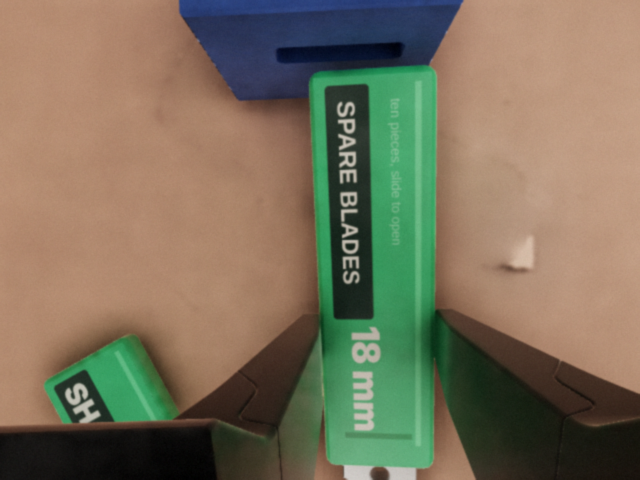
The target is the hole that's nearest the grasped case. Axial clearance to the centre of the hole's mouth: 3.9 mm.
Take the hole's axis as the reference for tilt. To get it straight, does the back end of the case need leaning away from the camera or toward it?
Toward the camera
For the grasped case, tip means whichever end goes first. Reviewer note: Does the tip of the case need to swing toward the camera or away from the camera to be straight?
The tip needs to swing 13.2° away from the camera.
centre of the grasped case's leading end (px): (371, 69)
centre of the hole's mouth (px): (339, 53)
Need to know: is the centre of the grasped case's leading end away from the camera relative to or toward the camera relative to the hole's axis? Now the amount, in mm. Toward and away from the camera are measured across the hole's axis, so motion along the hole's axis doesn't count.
0 mm
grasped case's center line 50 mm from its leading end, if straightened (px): (380, 310)
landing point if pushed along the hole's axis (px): (371, 50)
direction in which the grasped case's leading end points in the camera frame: [-0.04, -0.97, -0.22]
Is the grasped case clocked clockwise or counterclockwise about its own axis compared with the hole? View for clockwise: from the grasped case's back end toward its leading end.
counterclockwise
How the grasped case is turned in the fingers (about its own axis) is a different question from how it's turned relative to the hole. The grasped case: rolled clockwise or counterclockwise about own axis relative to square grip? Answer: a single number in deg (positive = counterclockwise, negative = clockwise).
6.4
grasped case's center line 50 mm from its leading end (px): (376, 298)
